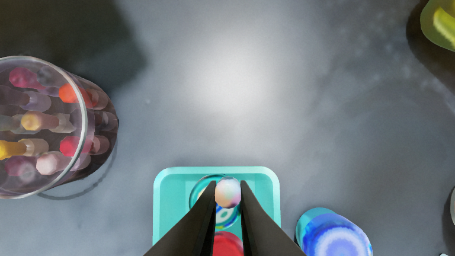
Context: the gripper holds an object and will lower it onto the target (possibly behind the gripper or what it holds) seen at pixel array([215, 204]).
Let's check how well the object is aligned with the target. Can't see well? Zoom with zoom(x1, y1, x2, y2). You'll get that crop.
zoom(130, 96, 290, 256)
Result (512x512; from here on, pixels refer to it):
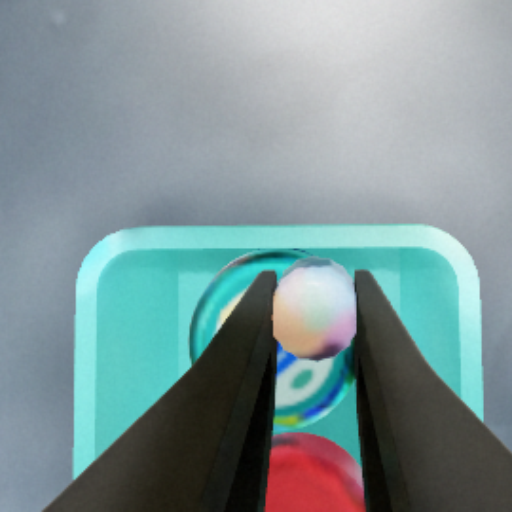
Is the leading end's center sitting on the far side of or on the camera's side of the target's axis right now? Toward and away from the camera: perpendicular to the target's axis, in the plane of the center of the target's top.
camera's side
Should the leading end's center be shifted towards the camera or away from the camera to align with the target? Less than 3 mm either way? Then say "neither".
away
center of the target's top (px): [274, 345]
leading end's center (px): [315, 297]
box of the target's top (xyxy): [188, 258, 359, 434]
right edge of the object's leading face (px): [356, 303]
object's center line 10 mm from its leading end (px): [314, 314]
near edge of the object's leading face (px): [321, 255]
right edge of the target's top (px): [360, 358]
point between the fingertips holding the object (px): [315, 293]
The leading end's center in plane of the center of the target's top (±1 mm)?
yes
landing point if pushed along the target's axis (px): [315, 296]
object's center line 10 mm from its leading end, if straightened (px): [315, 313]
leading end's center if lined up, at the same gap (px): [274, 346]
